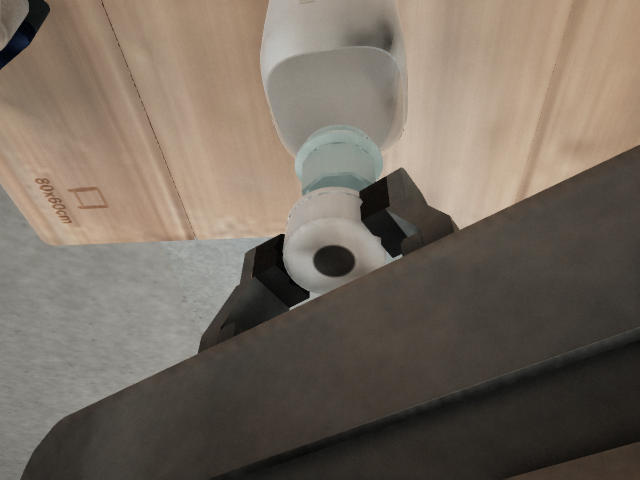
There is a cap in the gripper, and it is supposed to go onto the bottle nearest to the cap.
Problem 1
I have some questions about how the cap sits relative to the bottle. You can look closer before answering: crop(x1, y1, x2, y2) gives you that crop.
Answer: crop(270, 150, 440, 320)
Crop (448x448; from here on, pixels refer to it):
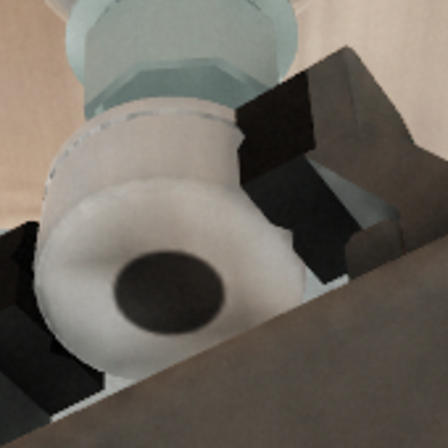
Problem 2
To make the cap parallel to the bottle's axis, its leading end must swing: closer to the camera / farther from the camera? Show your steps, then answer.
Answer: If it were straight, the cap would be seen about 49° from end-on
It's seen about 38° from end-on
Its back end leans 49 - 38 = 11° closer to the camera, so its leading end points farther from the camera
=> Closer
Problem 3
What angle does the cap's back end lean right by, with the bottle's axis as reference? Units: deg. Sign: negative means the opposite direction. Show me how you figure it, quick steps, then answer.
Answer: Leading end at (172,201)
10 mm back along its center line: (170,252)
If it were straight, that would be at (173,264)
The difference has a component of 2.7 px left
At about 8.4 px/mm, that's 2.7 / 8.4 = 0.3 mm
Its back end leans asin(0.3 / 10) = 2° that way, so its leading end points right
=> -2
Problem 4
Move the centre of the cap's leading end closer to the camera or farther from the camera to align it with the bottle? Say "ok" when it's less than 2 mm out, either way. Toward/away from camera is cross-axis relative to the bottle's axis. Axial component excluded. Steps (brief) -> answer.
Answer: Leading end at (172,201), bottle at (184,129)
Gap along the axis ≈ 9.6 mm
Pushed straight on, it lands at (171,144)
Its miss has a component of 14.5 px farther from the camera
Scale that way ≈ 5.39 px/mm
Offset = 14.5 / 5.39 = 2.7 mm
=> Closer
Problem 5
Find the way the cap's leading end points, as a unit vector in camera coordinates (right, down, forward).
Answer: [0.04, -0.63, 0.78]
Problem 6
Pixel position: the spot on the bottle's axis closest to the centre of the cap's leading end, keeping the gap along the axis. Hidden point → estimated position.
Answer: (185,186)
